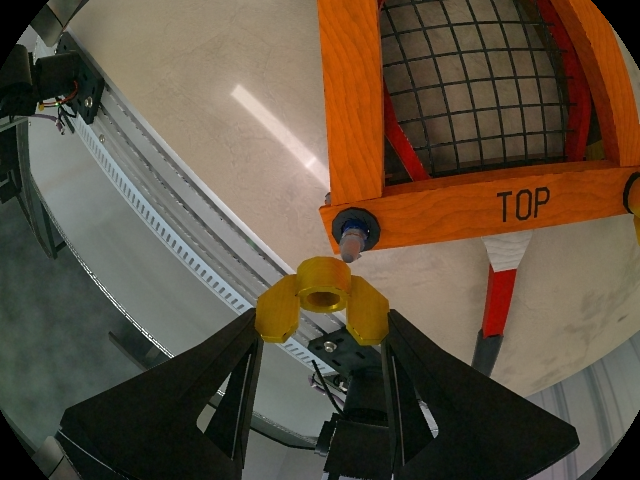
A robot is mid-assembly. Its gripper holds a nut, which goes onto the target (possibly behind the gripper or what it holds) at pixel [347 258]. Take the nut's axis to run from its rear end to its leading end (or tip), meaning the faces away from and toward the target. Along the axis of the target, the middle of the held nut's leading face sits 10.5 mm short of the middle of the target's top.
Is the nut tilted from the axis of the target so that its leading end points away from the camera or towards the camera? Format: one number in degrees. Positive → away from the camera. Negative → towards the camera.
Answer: -13

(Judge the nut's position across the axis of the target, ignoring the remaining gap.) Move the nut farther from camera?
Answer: No

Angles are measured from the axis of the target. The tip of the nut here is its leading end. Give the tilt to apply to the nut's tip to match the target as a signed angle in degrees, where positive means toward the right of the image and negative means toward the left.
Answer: +16°

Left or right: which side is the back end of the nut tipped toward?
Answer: Right

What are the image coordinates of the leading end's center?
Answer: [323, 271]

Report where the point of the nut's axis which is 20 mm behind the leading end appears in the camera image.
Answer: [322, 315]

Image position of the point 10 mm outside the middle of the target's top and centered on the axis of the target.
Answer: [343, 272]

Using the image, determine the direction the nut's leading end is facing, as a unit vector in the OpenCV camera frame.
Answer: [0.03, -0.74, 0.67]

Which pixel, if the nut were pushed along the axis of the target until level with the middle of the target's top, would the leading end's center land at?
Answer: [329, 257]
